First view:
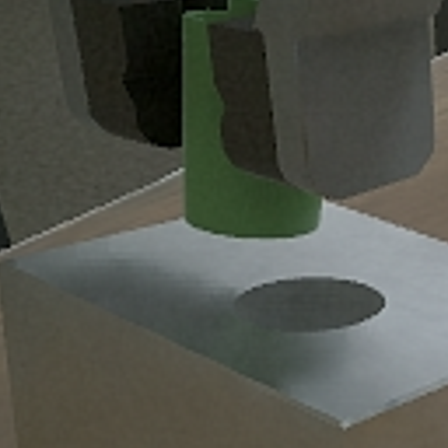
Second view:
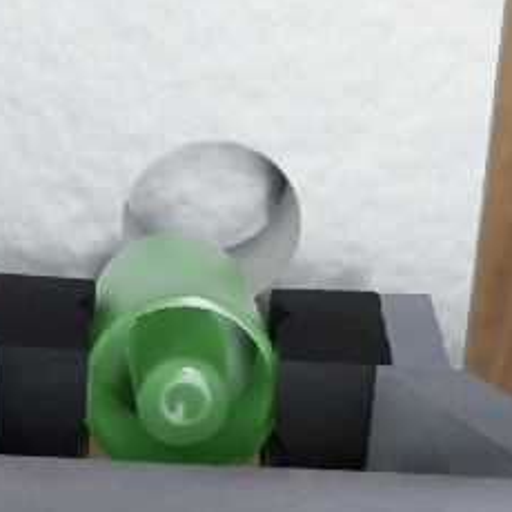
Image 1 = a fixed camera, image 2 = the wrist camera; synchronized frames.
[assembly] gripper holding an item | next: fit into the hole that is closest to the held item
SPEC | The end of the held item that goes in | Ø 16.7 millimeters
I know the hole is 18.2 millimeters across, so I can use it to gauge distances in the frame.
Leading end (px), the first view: [253, 222]
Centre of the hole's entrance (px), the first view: [310, 303]
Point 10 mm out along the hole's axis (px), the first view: [308, 227]
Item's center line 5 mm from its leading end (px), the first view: [255, 182]
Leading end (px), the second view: [171, 308]
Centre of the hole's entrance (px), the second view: [211, 225]
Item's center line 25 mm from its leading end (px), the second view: [182, 396]
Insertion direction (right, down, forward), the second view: [-0.07, -0.36, 0.93]
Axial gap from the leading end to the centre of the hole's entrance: 10.6 mm
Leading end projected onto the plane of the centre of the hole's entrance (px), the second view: [168, 267]
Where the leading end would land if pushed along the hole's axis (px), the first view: [256, 304]

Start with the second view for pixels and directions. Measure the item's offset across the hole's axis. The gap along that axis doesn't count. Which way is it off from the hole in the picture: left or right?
Left

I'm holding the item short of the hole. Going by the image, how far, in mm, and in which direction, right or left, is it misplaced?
4.8 mm, left

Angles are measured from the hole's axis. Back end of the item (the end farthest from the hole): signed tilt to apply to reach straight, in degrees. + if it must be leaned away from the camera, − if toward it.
6°

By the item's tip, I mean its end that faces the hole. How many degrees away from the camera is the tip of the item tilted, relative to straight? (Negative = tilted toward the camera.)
6°

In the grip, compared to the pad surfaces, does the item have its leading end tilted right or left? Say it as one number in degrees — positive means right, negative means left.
-2

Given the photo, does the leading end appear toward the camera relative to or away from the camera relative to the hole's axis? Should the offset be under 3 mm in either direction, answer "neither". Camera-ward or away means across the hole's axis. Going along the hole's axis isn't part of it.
Away

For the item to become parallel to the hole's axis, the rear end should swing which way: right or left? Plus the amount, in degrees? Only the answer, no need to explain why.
Left, 1 degree

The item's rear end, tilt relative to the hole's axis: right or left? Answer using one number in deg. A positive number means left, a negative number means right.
-1
